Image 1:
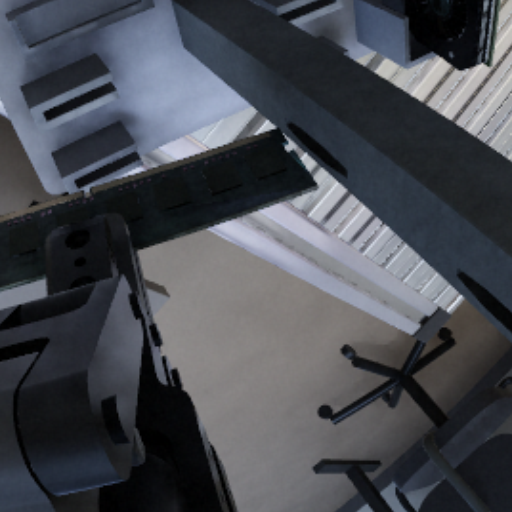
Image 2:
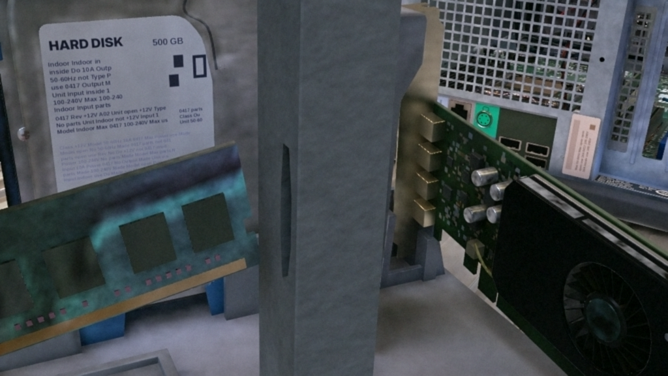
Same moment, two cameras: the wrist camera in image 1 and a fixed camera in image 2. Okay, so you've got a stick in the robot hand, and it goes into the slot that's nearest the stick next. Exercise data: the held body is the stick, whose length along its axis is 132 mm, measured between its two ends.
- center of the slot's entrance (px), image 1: [314, 146]
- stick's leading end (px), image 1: [297, 156]
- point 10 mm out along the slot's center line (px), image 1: [286, 160]
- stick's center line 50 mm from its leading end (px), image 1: [131, 210]
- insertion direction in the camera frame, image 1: [0.88, -0.42, 0.22]
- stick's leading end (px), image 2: [248, 204]
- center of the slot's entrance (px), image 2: [285, 216]
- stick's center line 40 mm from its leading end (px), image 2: [61, 265]
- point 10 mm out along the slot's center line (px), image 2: [243, 223]
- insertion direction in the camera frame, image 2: [0.90, -0.14, 0.41]
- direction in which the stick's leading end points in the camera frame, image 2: [0.90, -0.30, 0.32]
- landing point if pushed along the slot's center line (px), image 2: [281, 199]
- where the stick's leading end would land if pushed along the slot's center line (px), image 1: [319, 145]

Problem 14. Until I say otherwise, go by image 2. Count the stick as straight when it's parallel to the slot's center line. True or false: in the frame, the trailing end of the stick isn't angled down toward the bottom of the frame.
False

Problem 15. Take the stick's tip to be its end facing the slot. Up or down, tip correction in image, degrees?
Down 9°

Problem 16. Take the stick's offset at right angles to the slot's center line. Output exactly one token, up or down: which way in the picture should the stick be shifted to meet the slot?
down

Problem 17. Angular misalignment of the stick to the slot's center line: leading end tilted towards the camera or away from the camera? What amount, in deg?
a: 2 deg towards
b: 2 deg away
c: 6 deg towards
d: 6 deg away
c

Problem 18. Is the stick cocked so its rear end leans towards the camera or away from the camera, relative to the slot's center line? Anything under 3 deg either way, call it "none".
away
